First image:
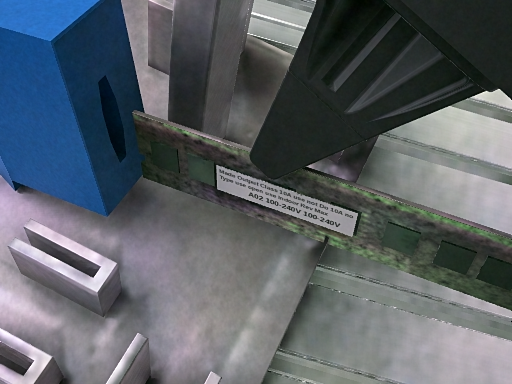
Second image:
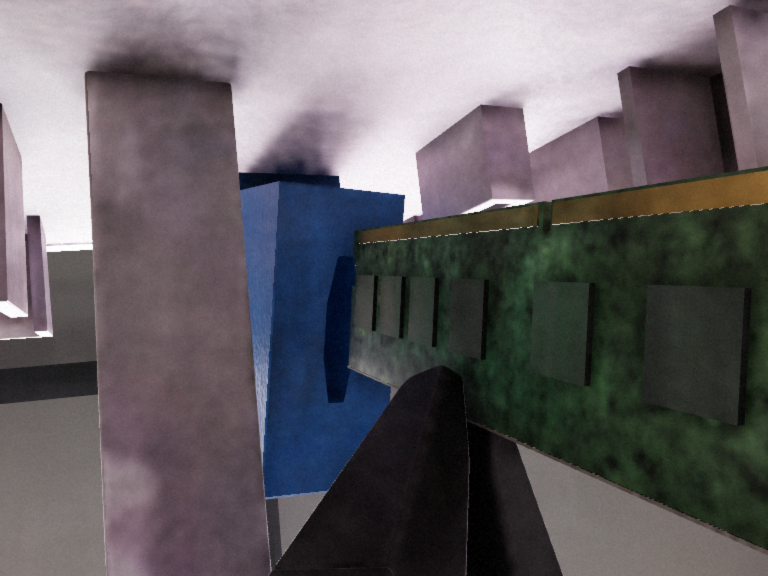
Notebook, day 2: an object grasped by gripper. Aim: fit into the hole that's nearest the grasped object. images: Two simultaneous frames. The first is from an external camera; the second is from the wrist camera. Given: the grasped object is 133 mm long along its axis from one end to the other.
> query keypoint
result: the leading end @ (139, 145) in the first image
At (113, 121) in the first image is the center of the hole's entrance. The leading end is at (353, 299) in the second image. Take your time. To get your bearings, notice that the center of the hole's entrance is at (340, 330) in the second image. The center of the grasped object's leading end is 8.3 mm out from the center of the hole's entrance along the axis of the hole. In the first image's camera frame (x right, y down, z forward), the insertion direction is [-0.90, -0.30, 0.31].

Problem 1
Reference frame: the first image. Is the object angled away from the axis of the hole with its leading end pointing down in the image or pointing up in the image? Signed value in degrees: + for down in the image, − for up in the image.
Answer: -1
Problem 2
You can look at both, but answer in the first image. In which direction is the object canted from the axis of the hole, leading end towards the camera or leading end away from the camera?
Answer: Towards
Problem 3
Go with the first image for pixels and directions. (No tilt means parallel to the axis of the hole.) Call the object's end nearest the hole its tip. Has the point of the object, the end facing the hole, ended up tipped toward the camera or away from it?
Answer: Toward the camera
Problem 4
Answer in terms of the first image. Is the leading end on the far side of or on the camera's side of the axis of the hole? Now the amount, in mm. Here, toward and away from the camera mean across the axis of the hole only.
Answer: 6.7 mm to the far side
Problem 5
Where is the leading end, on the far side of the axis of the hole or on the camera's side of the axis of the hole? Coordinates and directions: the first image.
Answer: Far side
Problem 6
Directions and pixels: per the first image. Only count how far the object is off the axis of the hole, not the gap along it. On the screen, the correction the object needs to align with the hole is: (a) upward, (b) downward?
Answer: (a) upward
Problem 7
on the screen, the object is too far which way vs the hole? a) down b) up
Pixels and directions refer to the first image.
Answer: a
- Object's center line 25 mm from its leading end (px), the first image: (203, 167)
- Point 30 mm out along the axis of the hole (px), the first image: (190, 146)
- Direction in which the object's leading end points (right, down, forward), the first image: [-0.92, -0.32, 0.24]
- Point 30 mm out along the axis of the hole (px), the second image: (393, 353)
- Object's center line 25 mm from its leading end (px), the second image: (398, 305)
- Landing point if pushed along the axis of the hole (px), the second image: (340, 295)
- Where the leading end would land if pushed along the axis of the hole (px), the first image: (119, 138)
